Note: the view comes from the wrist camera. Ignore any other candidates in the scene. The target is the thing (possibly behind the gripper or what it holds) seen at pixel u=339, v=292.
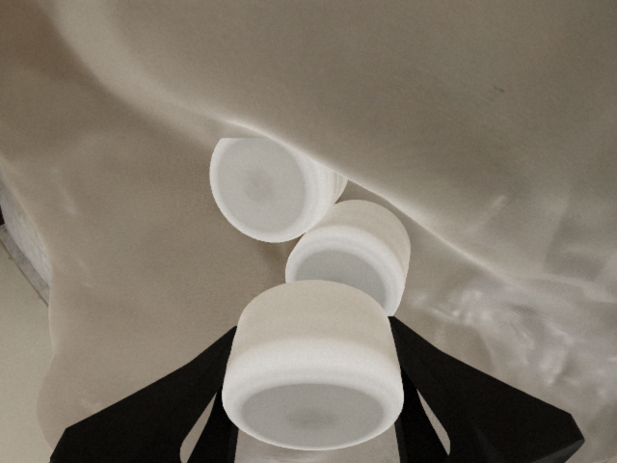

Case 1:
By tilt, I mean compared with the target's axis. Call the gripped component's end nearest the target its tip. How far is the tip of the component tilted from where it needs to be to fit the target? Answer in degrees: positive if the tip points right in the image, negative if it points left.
-18°

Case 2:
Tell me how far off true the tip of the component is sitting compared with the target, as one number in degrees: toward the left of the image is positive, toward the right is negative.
18°

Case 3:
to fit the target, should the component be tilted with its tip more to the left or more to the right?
right

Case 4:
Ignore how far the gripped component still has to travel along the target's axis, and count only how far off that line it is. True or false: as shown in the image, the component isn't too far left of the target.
False

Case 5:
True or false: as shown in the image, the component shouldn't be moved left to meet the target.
True
